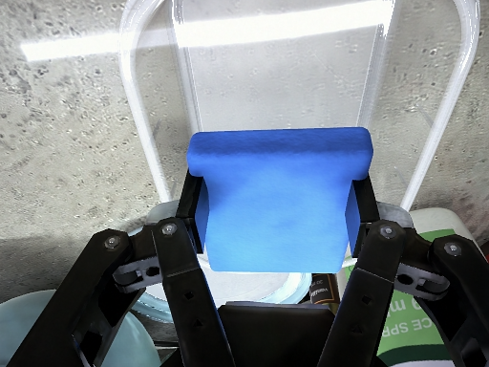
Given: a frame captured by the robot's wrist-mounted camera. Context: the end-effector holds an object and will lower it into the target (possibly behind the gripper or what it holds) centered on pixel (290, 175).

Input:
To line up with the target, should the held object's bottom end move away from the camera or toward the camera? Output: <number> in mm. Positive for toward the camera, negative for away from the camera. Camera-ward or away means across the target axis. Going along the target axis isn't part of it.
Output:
9.0

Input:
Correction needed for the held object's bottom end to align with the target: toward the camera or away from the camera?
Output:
Toward

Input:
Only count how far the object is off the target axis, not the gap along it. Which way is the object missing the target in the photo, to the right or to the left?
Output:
It's missing it to the left.

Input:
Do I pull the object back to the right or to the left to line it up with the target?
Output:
right

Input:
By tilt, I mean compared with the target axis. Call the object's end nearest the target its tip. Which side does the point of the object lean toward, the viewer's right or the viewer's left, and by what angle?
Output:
The viewer's right, 6°

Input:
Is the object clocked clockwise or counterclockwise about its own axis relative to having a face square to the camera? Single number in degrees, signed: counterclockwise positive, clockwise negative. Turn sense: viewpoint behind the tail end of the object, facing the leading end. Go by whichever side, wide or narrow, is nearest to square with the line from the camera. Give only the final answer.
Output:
0

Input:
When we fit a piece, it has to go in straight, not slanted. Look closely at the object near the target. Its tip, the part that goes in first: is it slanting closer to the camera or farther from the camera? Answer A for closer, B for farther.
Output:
B

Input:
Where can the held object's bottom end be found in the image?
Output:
[275, 197]

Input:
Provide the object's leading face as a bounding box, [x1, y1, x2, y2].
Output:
[191, 121, 366, 252]

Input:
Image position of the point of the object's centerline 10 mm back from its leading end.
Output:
[275, 214]

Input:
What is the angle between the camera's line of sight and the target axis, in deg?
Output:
48°

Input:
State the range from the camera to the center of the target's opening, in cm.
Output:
18.2 cm

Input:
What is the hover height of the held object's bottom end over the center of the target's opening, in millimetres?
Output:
5.1 mm

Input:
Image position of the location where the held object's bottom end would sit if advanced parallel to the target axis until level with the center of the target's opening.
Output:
[274, 189]
